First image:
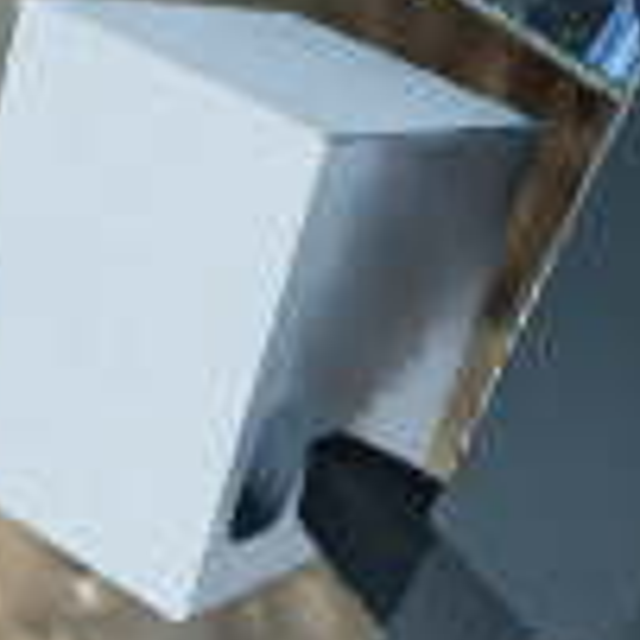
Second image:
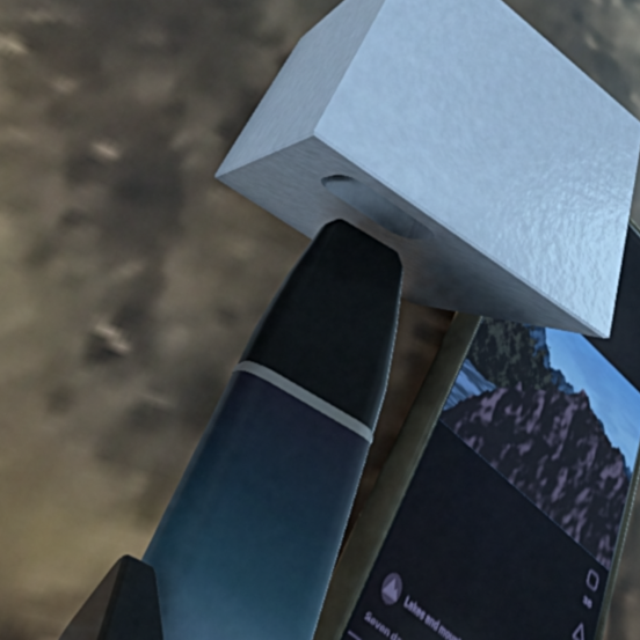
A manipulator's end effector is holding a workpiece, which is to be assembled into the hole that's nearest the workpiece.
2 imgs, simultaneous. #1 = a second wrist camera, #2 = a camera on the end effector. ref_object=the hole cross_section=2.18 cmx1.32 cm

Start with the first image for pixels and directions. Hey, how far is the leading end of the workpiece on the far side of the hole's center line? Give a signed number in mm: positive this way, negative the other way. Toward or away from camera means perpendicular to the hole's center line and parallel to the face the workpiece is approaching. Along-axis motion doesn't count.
1
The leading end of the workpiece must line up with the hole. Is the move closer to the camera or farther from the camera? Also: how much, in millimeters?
1 mm closer
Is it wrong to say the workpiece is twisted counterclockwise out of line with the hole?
No
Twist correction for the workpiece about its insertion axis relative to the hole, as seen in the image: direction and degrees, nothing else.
clockwise 12.0°
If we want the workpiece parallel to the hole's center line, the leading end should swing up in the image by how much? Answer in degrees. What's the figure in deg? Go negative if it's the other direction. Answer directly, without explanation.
-8.1
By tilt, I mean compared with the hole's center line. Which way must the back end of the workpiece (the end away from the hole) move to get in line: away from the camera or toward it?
Away from the camera
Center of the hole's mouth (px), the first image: (273, 469)
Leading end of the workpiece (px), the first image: (315, 474)
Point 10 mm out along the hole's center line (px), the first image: (332, 503)
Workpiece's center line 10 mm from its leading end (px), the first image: (365, 515)
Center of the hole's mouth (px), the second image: (376, 208)
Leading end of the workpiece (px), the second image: (365, 238)
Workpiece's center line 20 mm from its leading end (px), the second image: (321, 351)
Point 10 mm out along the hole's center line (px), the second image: (353, 260)
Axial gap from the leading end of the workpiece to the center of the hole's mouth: 5 mm
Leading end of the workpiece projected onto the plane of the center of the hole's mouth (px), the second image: (376, 213)
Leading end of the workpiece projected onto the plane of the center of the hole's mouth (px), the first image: (285, 456)
